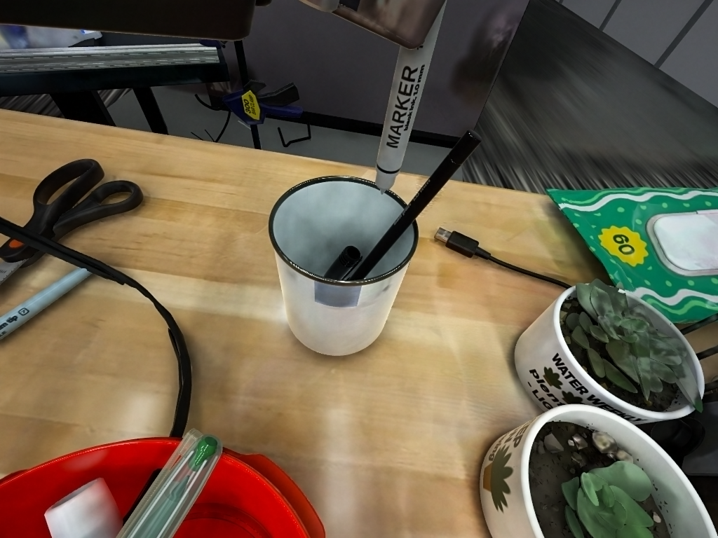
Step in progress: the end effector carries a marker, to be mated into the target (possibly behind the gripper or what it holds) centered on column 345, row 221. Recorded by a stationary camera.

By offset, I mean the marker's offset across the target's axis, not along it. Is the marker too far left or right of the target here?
right
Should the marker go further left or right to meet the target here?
left
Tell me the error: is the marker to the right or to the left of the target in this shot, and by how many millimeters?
To the right, 15.4 millimeters
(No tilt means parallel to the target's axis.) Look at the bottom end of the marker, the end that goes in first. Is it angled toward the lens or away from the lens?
away
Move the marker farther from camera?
No
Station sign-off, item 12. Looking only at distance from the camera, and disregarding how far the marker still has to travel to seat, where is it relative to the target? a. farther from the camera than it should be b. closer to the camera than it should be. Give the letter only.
a
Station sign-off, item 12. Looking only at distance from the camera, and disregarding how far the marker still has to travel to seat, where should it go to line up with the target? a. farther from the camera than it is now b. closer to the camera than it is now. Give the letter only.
b
